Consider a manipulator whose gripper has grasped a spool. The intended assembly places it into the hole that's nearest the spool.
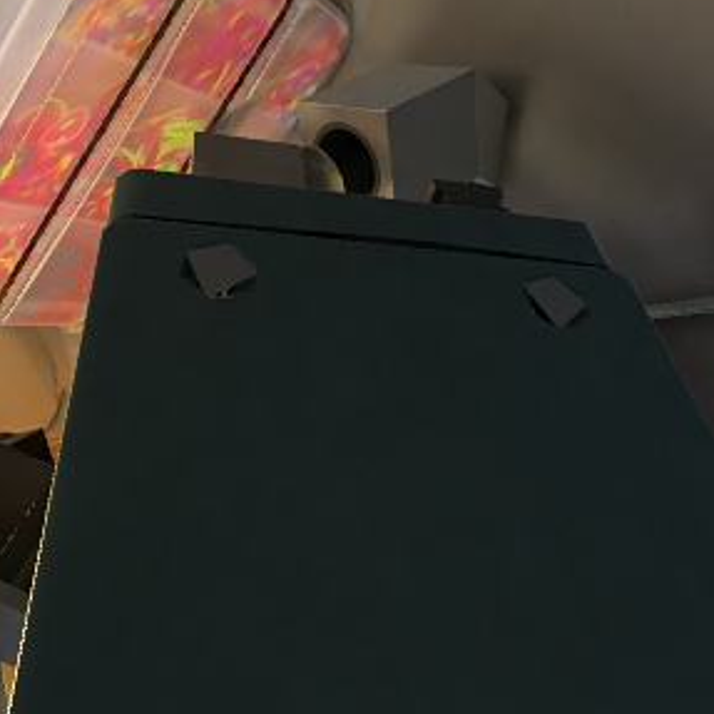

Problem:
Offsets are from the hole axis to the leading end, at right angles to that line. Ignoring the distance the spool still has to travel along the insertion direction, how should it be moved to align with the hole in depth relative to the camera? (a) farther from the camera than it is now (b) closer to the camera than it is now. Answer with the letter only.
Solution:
a
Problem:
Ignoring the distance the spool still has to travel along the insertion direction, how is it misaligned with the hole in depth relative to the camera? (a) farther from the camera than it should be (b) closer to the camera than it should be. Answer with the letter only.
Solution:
b
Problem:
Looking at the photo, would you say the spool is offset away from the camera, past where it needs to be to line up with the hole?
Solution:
No
